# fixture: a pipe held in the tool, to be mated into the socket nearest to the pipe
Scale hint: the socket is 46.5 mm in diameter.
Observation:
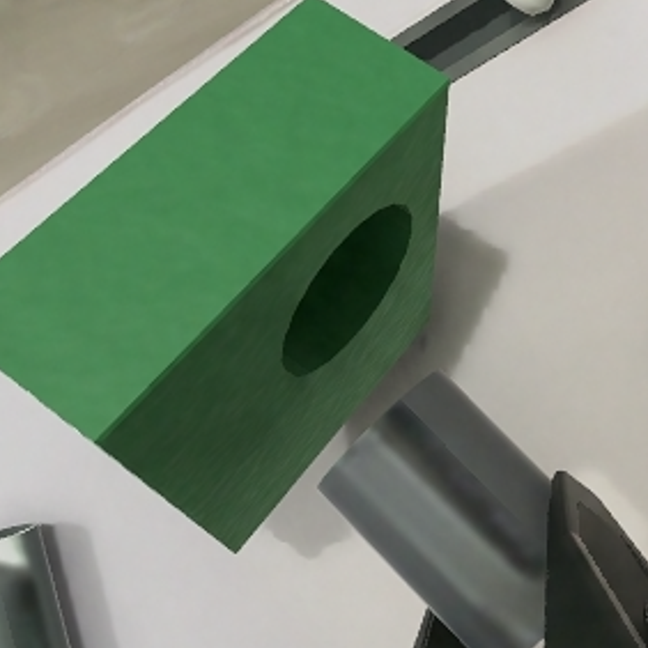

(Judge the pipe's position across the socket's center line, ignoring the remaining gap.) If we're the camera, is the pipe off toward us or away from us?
away from us
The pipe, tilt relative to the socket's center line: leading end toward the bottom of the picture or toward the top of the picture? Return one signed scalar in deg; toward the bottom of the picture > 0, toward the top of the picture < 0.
-10
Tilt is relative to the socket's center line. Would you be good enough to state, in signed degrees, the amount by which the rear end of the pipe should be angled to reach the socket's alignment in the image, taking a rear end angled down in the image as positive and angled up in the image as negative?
-10°
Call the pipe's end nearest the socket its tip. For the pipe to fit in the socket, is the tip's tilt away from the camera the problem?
No
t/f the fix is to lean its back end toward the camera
true
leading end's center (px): (381, 429)
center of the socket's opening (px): (351, 292)
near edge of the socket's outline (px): (323, 263)
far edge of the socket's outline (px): (372, 314)
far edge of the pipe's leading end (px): (392, 429)
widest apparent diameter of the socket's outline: 206 px
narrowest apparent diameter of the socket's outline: 69 px
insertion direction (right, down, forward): [-0.82, -0.56, 0.15]
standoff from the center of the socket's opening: 22 mm
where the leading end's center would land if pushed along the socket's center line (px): (310, 378)
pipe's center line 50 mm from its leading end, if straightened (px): (555, 553)
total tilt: 11 deg
